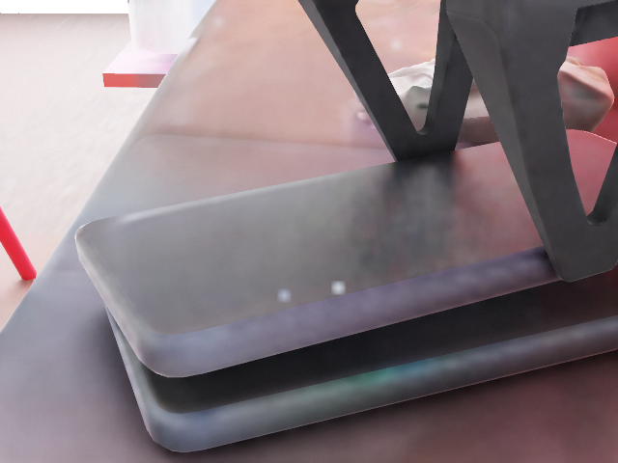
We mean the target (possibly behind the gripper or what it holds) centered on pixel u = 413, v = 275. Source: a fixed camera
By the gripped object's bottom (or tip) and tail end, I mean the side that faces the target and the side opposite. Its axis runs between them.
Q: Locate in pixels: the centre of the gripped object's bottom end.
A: (403, 246)

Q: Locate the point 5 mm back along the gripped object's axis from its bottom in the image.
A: (402, 229)

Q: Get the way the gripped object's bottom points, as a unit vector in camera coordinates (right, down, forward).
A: [0.08, 0.92, 0.38]

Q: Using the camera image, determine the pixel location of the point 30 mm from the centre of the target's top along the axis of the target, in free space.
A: (417, 179)

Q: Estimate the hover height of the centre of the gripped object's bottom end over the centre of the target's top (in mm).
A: 12.6

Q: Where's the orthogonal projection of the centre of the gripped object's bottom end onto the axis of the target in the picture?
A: (415, 236)

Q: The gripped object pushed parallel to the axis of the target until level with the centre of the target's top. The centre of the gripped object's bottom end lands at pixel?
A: (401, 285)

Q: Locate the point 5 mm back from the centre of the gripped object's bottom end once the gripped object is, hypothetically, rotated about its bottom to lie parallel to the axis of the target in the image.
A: (403, 230)

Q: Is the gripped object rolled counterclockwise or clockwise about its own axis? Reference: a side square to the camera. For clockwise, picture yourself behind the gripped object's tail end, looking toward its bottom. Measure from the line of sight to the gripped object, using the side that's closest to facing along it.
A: Counterclockwise

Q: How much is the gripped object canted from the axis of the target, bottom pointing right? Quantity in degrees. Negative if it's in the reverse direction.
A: 4

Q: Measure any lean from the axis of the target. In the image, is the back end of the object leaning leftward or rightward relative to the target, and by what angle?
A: Leftward, 4°

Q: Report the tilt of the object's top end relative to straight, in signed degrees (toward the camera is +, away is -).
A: -6°

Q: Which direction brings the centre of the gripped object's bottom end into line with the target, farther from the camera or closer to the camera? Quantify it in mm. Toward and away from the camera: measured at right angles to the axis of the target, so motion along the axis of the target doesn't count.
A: 6.0 mm farther

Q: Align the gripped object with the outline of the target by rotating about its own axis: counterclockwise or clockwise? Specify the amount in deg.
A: 0°

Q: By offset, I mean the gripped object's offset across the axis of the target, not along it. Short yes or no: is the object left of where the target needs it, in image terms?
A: Yes

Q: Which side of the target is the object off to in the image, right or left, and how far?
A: Left, 3.2 mm
